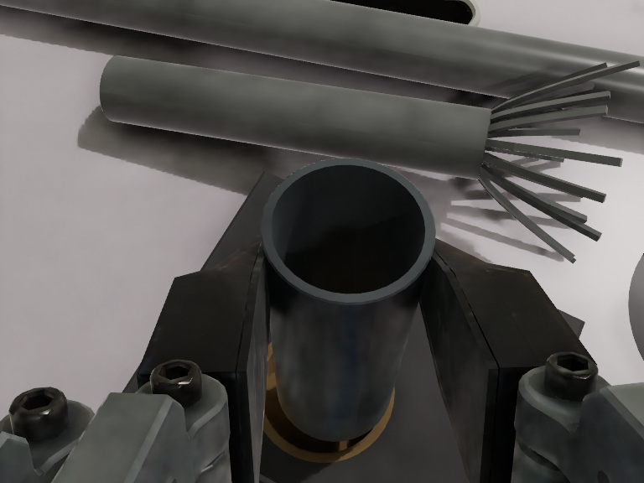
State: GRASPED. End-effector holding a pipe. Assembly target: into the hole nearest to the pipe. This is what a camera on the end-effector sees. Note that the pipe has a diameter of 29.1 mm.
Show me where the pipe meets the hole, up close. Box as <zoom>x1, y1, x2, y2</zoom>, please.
<zoom>130, 103, 510, 483</zoom>
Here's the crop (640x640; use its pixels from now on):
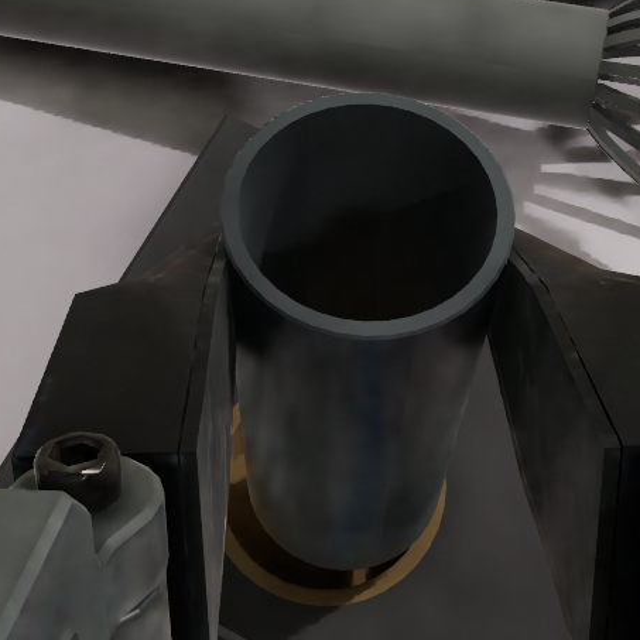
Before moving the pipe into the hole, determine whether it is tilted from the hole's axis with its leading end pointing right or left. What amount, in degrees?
0 degrees
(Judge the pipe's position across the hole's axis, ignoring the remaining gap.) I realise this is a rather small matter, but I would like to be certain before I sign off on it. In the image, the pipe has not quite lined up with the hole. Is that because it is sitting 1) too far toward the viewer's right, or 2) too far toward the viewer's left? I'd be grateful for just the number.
1
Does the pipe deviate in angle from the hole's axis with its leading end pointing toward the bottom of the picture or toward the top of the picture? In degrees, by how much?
8 degrees down
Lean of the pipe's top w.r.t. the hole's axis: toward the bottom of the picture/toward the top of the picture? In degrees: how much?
8 degrees up
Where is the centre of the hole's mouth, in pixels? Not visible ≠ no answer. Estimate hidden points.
(325, 480)
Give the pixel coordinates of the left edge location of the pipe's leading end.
(247, 473)
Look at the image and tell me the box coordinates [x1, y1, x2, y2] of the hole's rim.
[220, 379, 431, 589]
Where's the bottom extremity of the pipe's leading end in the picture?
(345, 571)
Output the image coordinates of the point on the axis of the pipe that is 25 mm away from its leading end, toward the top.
(350, 406)
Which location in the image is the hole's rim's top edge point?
(325, 379)
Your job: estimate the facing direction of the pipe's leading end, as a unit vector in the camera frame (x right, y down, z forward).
[-0.02, 0.53, 0.85]
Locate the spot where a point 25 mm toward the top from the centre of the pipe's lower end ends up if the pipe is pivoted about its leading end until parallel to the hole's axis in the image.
(351, 431)
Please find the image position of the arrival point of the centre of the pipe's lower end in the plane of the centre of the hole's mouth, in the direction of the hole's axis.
(342, 483)
